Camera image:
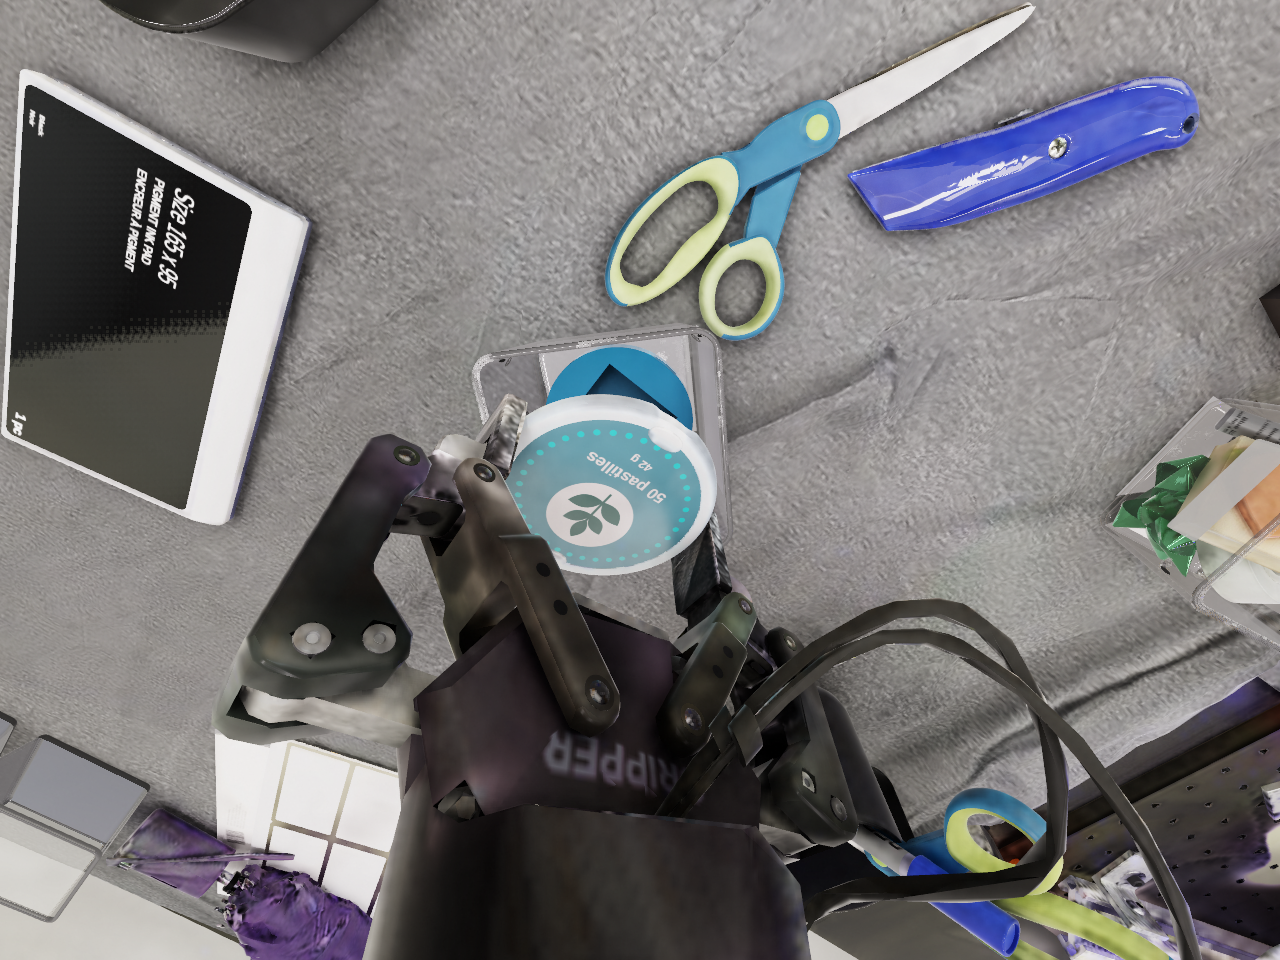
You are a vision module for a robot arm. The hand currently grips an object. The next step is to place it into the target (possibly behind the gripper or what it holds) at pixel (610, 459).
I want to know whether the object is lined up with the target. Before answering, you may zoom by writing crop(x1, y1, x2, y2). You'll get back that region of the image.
crop(370, 240, 800, 670)
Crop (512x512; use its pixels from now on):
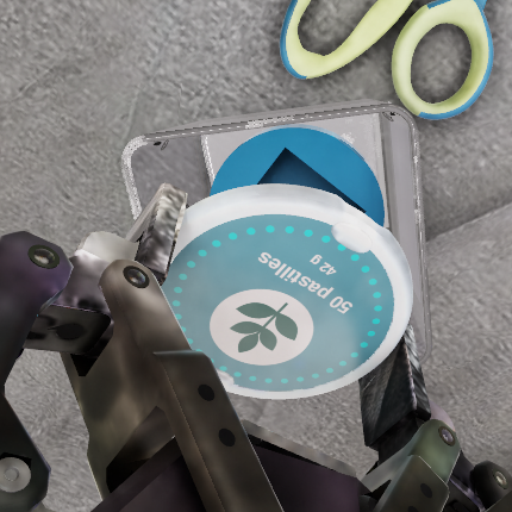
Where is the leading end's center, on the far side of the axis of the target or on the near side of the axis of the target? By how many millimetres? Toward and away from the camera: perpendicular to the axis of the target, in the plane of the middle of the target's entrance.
near side, 5 mm
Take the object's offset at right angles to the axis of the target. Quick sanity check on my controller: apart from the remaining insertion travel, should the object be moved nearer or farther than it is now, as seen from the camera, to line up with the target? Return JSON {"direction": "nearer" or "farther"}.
{"direction": "farther"}
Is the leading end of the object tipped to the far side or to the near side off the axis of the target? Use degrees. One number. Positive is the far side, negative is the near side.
-14
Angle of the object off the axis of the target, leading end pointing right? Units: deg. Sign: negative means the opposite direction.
-7
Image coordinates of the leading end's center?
x=278, y=300
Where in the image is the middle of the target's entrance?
x=286, y=261
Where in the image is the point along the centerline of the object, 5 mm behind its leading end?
x=278, y=312
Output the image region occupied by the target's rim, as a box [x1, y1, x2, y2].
[124, 108, 428, 386]
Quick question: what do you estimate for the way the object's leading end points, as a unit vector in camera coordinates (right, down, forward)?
[-0.03, -0.63, 0.78]
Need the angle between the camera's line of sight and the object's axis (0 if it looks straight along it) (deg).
40°
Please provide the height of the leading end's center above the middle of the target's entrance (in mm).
44 mm
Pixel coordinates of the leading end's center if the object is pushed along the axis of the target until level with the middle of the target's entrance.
x=290, y=248
